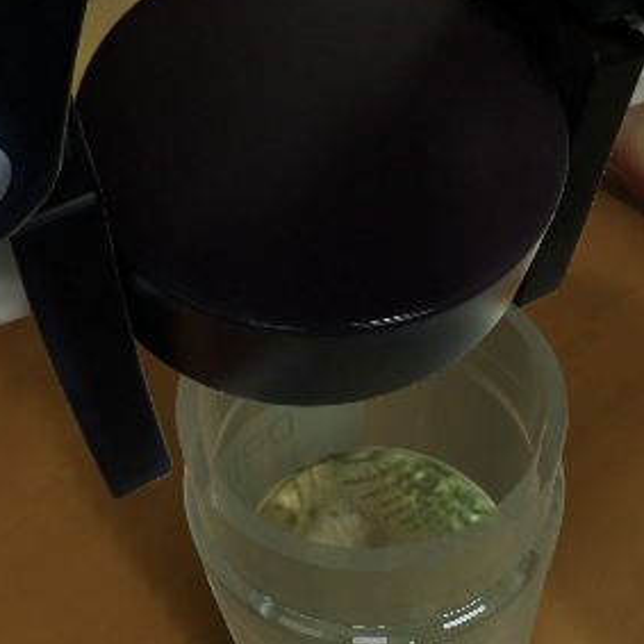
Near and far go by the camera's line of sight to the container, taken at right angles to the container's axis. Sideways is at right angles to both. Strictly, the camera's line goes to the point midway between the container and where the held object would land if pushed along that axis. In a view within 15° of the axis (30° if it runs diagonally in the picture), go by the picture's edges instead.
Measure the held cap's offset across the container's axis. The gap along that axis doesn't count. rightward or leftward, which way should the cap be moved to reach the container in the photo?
rightward
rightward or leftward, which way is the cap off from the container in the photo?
leftward
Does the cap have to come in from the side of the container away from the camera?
Yes
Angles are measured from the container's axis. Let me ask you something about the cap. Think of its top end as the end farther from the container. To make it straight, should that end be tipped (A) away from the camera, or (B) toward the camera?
A
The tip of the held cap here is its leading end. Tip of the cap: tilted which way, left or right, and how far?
5° to the left
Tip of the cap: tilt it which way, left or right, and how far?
5° to the right
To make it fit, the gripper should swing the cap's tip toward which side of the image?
Right
